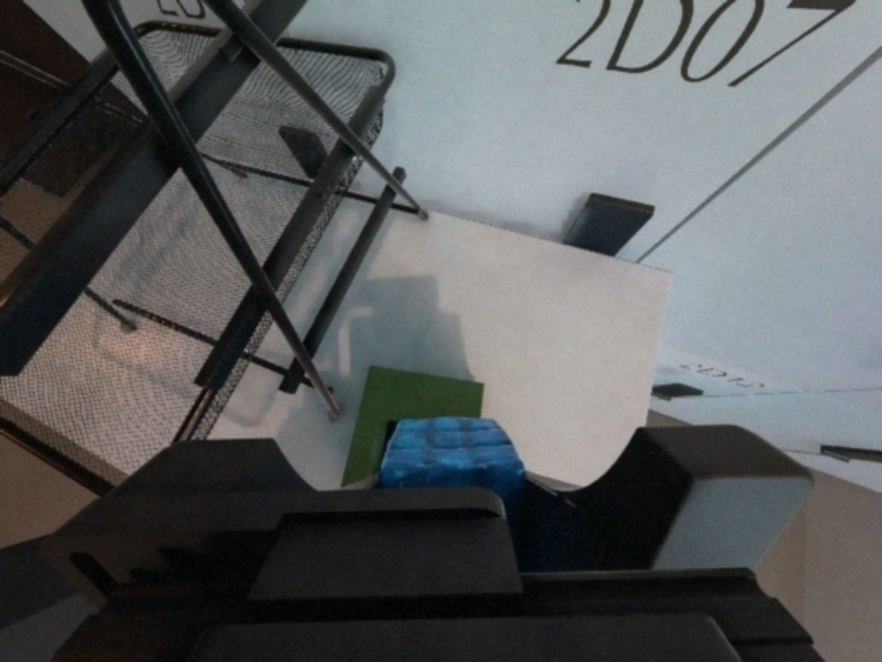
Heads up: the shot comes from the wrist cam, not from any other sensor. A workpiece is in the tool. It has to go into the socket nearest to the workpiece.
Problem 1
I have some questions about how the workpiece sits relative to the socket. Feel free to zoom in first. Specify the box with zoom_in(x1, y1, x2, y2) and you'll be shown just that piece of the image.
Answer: zoom_in(340, 290, 600, 550)
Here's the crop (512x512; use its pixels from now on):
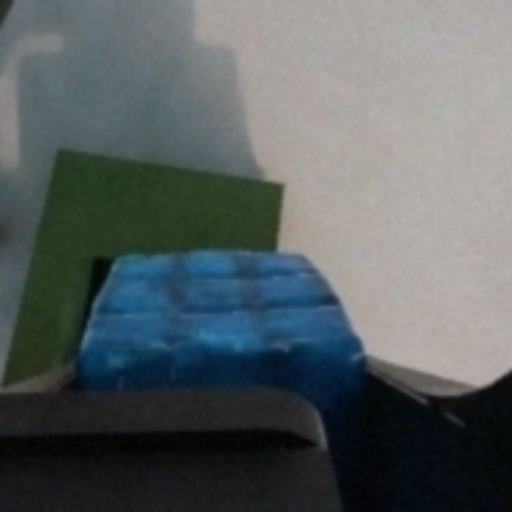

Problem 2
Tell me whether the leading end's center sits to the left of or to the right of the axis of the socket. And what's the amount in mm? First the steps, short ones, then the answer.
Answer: Leading end at [214, 343], socket at [138, 352]
Gap along the axis ≈ 37.2 mm
Pushed straight in, it lands at [220, 324]
Its miss has a component of 81.2 px to the right
Scale that way ≈ 2.6 px/mm
Offset = 81.2 / 2.6 = 31.2 mm
So: right, 31.2 mm

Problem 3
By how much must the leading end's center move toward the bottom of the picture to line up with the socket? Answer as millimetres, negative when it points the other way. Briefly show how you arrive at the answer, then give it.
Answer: Leading end at [214, 343], socket at [138, 352]
Gap along the axis ≈ 37.2 mm
Pushed straight in, it lands at [220, 324]
Its miss has a component of 29.2 px toward the top of the picture
Scale that way ≈ 2.87 px/mm
Offset = 29.2 / 2.87 = 10.2 mm
So: 10.2

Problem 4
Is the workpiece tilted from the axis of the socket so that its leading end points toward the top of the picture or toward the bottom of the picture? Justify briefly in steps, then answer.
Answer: Leading end at [214, 343]
20 mm back along its center line: [216, 378]
If it were straight, that would be at [209, 358]
The difference has a component of 21.3 px toward the bottom of the picture
At about 4.03 px/mm, that's 21.3 / 4.03 = 5.3 mm
Its tail end leans asin(5.3 / 20) = 15° that way, so its leading end points toward the top of the picture
So: up

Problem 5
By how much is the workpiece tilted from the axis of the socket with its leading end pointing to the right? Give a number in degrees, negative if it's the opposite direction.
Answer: -5

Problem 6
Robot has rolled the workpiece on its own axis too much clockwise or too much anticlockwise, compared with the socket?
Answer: anticlockwise

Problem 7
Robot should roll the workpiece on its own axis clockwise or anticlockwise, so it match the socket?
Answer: clockwise
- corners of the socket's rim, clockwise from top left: [74, 250], [238, 280], [212, 468], [35, 427]
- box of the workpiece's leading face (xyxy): [116, 247, 314, 440]
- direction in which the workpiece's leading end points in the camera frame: [0.00, 0.03, 1.00]
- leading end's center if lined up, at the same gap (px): [115, 377]
